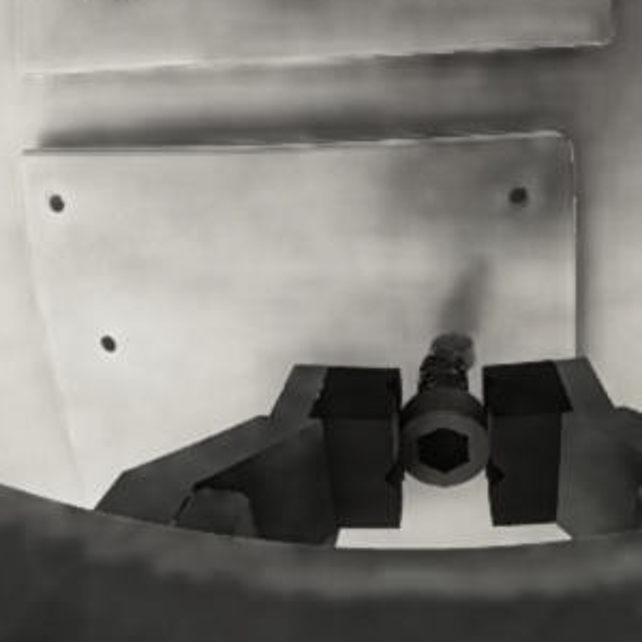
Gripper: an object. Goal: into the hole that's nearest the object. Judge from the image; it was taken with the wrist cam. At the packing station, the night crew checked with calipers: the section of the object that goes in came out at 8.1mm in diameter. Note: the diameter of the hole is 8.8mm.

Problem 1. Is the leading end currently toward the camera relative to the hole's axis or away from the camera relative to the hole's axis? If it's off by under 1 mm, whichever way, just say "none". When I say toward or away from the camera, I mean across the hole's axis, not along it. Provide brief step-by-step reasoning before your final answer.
Leading end at (443, 369), hole at (452, 354)
Gap along the axis ≈ 6.4 mm
Pushed straight in, it lands at (443, 354)
Its miss has a component of 0.5 px toward the camera
Scale that way ≈ 4.77 px/mm
Offset = 0.5 / 4.77 = 0.1 mm
Final answer: none
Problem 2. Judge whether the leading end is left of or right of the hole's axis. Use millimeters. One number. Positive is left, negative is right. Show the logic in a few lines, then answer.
Leading end at (443, 369), hole at (452, 354)
Gap along the axis ≈ 6.4 mm
Pushed straight in, it lands at (443, 354)
Its miss has a component of 9.1 px left
Scale that way ≈ 5.5 px/mm
Offset = 9.1 / 5.5 = 1.7 mm
Final answer: 1.7
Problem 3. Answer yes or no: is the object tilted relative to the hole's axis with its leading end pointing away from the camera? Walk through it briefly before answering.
If it were straight, the object would be seen about 27° from end-on
It's seen about 23° from end-on
Its rear end leans 27 - 23 = 4° toward the camera, so its leading end points away from the camera
Final answer: yes
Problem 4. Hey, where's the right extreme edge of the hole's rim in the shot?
(477, 354)
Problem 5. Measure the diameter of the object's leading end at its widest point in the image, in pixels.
48 px
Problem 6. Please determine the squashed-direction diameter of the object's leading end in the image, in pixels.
42 px
